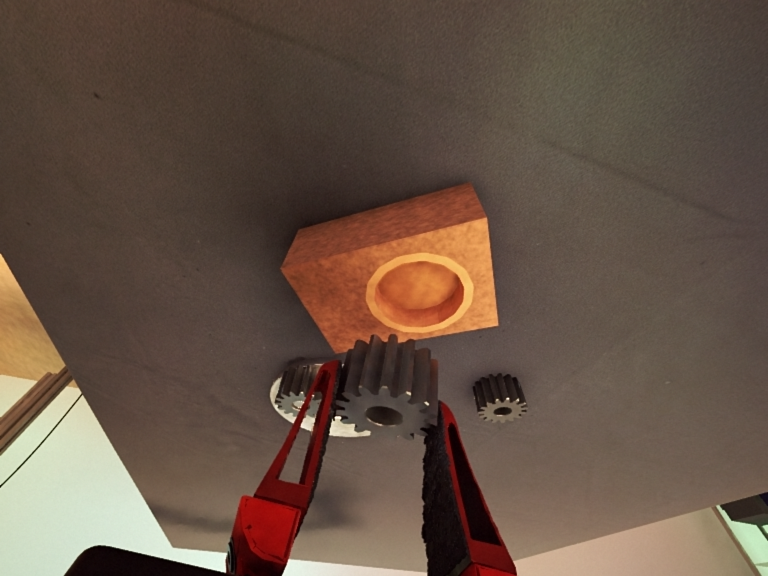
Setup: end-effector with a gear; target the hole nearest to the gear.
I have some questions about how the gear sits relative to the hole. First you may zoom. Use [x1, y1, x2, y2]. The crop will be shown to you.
[270, 190, 560, 480]
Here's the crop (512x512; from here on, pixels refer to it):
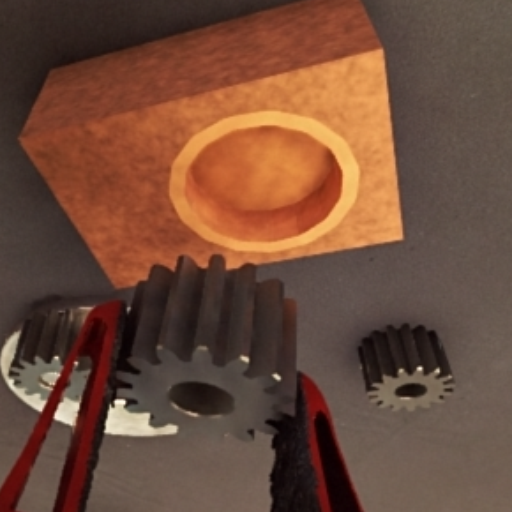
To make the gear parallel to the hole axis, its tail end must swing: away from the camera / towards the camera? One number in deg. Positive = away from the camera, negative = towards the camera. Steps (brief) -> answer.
If it were straight, the gear would be seen about 55° from end-on
It's seen about 54° from end-on
Its tail end leans 55 - 54 = 1° towards the camera, so its leading end points away from the camera
So: 1
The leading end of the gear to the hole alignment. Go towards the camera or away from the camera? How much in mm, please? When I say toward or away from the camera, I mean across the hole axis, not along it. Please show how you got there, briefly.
Leading end at [215, 307], hole at [262, 189]
Gap along the axis ≈ 37.2 mm
Pushed straight in, it lands at [216, 207]
Its miss has a component of 16.7 px away from the camera
Scale that way ≈ 2.37 px/mm
Offset = 16.7 / 2.37 = 7.0 mm
So: towards, 7.0 mm
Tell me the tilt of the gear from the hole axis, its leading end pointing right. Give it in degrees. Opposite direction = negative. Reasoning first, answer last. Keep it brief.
Leading end at [215, 307]
20 mm back along its center line: [204, 378]
If it were straight, that would be at [214, 379]
The difference has a component of 9.8 px left
At about 4.29 px/mm, that's 9.8 / 4.29 = 2.3 mm
Its tail end leans asin(2.3 / 20) = 7° that way, so its leading end points right
So: 7
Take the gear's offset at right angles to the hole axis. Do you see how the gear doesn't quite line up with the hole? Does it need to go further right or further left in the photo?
It needs to go further right.
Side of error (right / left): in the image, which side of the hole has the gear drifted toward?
Left
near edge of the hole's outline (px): [263, 124]
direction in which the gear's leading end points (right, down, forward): [0.15, -0.64, 0.76]
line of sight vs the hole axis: 43 degrees
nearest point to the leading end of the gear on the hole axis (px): [271, 289]
